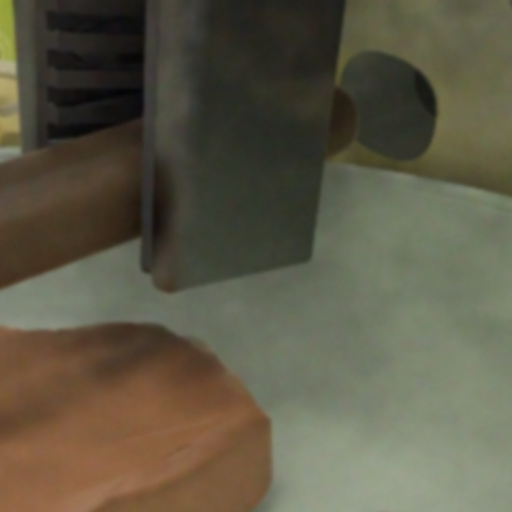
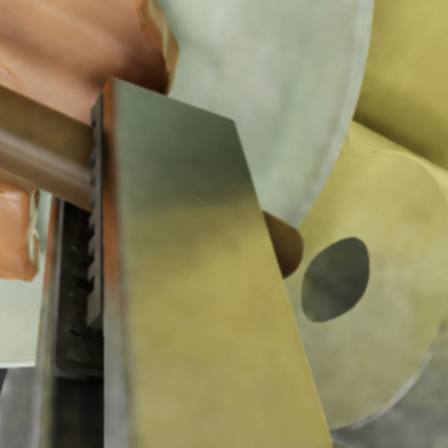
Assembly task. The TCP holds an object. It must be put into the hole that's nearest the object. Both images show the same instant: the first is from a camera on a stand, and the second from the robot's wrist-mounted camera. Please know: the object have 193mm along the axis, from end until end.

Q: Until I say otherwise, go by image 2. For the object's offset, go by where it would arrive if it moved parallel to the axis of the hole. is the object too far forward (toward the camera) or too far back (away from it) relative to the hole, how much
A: too far forward, 2 mm

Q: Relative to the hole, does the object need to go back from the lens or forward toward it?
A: Back from the lens, 2 mm.

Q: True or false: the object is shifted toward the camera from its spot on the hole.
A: True
